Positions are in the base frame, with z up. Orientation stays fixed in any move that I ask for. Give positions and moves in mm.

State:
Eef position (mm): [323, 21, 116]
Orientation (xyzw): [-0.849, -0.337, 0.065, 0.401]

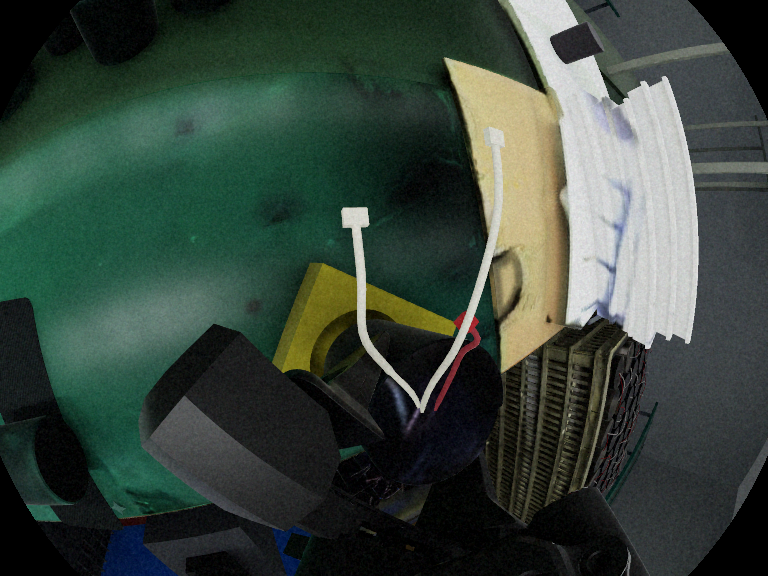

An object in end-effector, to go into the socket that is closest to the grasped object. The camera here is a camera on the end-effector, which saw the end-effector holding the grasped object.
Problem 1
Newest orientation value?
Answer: [-0.849, -0.337, 0.065, 0.401]
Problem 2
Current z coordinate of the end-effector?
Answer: 116 mm
